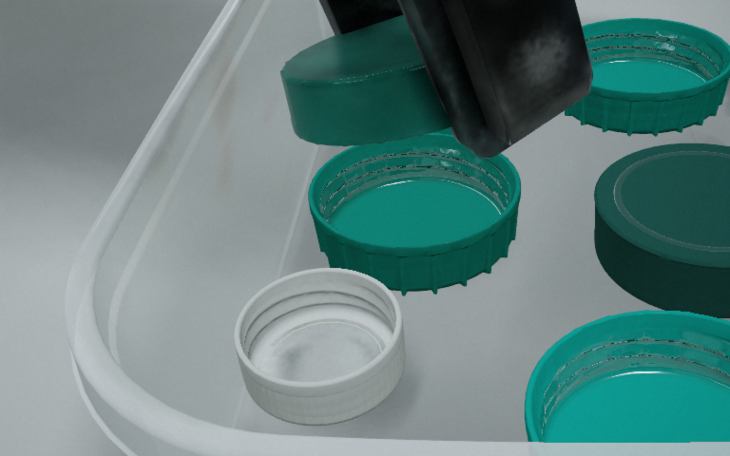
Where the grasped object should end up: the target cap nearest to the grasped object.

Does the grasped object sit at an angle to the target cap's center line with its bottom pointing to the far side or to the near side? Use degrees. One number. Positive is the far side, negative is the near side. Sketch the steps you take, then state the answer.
If it were straight, the grasped object would be seen about 62° from end-on
It's seen about 74° from end-on
Its upper end leans 74 - 62 = 12° to the far side, so its bottom points to the near side
=> -12
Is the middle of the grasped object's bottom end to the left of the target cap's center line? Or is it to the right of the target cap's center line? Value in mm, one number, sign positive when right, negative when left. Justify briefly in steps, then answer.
Bottom at (411, 98), target cap at (413, 183)
Gap along the axis ≈ 22.3 mm
Pushed straight on, it lands at (419, 206)
Its miss has a component of 4.2 px right
Scale that way ≈ 5.29 px/mm
Offset = 4.2 / 5.29 = 0.8 mm
=> 0.8
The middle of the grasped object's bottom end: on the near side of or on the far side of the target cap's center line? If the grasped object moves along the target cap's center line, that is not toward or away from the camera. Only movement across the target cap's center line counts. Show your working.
Bottom at (411, 98), target cap at (413, 183)
Gap along the axis ≈ 22.3 mm
Pushed straight on, it lands at (419, 206)
Its miss has a component of 22.7 px to the near side
Scale that way ≈ 2.94 px/mm
Offset = 22.7 / 2.94 = 7.7 mm
=> Near side
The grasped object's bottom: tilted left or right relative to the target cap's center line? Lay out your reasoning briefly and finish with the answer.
Bottom at (411, 98)
10 mm back along its center line: (398, 41)
If it were straight, that would be at (408, 44)
The difference has a component of 8.9 px left
At about 6.08 px/mm, that's 8.9 / 6.08 = 1.5 mm
Its upper end leans asin(1.5 / 10) = 9° that way, so its bottom points right
=> Right
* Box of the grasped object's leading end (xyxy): [293, 58, 534, 146]
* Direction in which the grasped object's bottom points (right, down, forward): [0.23, 0.88, 0.40]
